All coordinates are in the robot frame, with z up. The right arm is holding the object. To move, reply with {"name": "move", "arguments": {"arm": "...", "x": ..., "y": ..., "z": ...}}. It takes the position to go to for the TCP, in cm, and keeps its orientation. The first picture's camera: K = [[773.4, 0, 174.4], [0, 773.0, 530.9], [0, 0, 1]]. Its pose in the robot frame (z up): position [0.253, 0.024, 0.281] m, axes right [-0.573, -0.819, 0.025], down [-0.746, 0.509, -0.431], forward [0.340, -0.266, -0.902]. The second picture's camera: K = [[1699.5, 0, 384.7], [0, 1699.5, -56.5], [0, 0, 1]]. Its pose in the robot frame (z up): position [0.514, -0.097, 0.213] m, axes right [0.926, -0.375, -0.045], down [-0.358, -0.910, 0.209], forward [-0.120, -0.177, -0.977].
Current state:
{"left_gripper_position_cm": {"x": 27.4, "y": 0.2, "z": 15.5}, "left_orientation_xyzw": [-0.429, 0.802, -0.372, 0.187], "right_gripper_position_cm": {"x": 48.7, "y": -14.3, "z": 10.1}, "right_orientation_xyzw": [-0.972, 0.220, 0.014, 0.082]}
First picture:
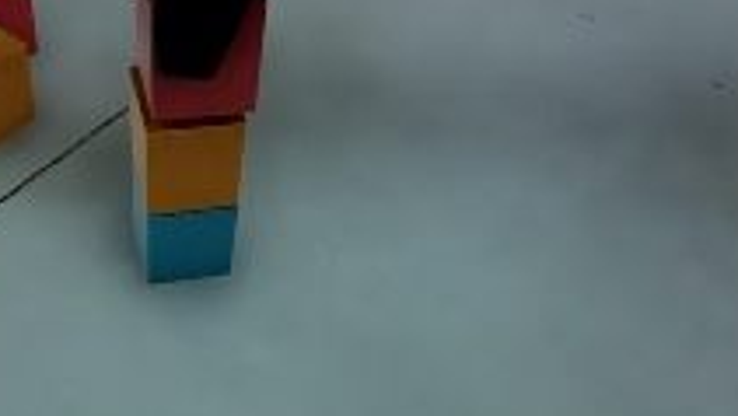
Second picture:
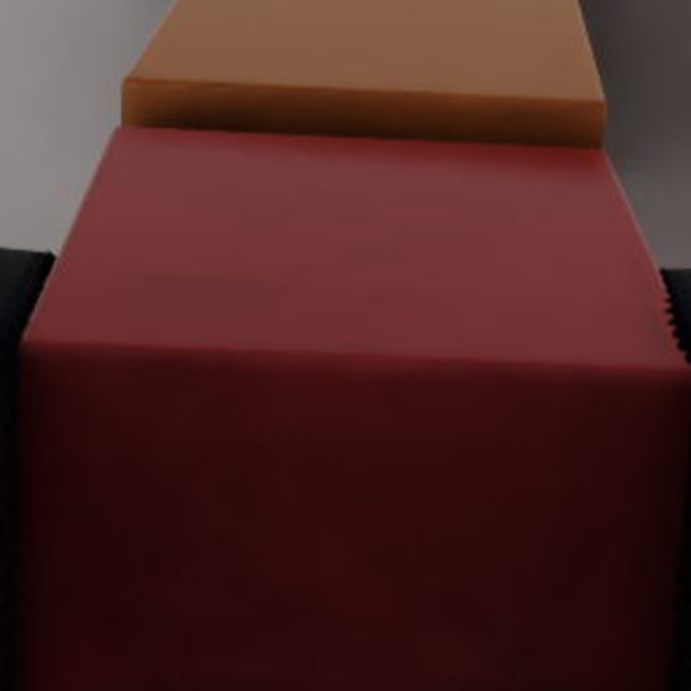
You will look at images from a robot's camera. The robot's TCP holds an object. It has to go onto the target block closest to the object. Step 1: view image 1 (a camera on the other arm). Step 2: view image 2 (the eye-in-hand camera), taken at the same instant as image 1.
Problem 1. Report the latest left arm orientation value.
[-0.429, 0.802, -0.372, 0.187]

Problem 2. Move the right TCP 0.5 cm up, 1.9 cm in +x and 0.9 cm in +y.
{"name": "move", "arguments": {"arm": "right", "x": 50.6, "y": -13.4, "z": 10.6}}
